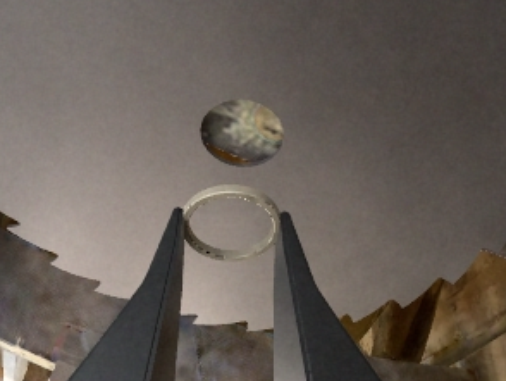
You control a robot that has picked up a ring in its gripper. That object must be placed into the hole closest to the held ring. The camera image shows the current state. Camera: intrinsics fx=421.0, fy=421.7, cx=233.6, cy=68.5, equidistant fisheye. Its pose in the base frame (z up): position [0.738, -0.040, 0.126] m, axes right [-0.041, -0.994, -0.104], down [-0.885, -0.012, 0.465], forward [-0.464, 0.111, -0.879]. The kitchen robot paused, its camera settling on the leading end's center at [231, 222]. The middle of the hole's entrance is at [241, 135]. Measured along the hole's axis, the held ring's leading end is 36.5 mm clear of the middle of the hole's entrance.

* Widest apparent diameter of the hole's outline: 84 px
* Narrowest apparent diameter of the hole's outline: 67 px
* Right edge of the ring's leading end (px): [280, 225]
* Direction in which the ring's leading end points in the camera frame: [0.00, -0.40, 0.92]
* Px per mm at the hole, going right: 2.8
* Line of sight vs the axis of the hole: 37.2°
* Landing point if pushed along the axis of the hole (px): [241, 148]
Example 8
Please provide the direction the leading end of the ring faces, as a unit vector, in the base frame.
[-0.07, 0.10, -0.99]
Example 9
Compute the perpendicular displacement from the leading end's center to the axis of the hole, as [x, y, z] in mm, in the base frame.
[6.3, -0.2, 0.0]
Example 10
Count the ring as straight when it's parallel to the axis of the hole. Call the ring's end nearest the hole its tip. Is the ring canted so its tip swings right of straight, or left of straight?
Left
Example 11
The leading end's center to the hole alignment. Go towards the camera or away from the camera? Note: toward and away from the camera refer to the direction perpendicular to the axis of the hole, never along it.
Towards
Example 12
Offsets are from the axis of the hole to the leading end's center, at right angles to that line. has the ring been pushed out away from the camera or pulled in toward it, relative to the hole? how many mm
pushed out away from the camera, 6.2 mm
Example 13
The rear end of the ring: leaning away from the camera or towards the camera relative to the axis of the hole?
Towards
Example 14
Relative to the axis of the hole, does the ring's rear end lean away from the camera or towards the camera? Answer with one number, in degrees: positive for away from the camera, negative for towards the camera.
-5.0
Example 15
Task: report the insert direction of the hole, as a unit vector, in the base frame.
[0.00, 0.00, -1.00]
